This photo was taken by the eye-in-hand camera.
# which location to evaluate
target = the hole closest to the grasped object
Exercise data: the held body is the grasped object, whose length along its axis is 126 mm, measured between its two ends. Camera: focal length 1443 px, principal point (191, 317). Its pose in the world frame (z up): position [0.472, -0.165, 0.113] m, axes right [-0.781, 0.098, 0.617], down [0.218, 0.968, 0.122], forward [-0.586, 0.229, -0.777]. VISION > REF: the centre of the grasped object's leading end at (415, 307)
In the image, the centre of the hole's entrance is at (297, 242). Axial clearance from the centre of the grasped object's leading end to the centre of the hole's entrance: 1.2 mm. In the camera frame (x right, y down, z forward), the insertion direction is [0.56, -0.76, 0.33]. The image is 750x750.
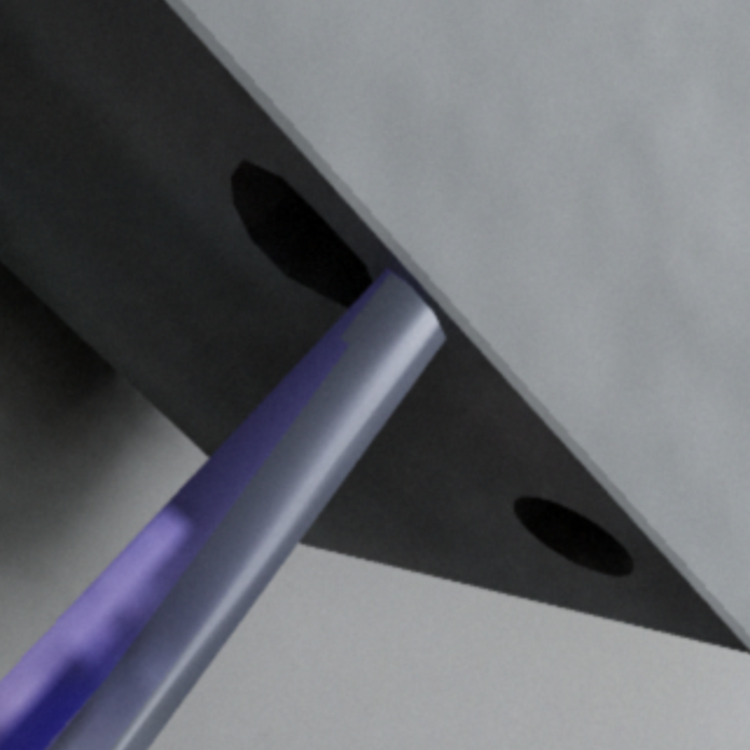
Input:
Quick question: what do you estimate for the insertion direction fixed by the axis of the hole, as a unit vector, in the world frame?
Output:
[-0.80, -0.61, 0.00]
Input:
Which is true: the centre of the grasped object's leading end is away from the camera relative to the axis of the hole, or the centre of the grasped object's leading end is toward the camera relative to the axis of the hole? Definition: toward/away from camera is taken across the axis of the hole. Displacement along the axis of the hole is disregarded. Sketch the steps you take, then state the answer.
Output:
Leading end at (415, 307), hole at (297, 242)
Gap along the axis ≈ 1.2 mm
Pushed straight in, it lands at (426, 290)
Its miss has a component of 33.5 px toward the camera
Scale that way ≈ 7.45 px/mm
Offset = 33.5 / 7.45 = 4.5 mm
So: Toward
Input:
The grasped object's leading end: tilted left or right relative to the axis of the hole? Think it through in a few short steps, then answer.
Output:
Leading end at (415, 307)
20 mm back along its center line: (175, 587)
If it were straight, that would be at (209, 612)
The difference has a component of 42.0 px left
At about 20.2 px/mm, that's 42.0 / 20.2 = 2.1 mm
Its rear end leans asin(2.1 / 20) = 6° that way, so its leading end points right
So: Right
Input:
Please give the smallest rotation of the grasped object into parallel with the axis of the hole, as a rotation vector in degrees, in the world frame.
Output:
[3, -3, 4]
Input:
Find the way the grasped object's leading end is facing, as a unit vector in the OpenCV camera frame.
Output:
[0.64, -0.70, 0.31]
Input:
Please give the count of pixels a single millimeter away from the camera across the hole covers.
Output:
7.1
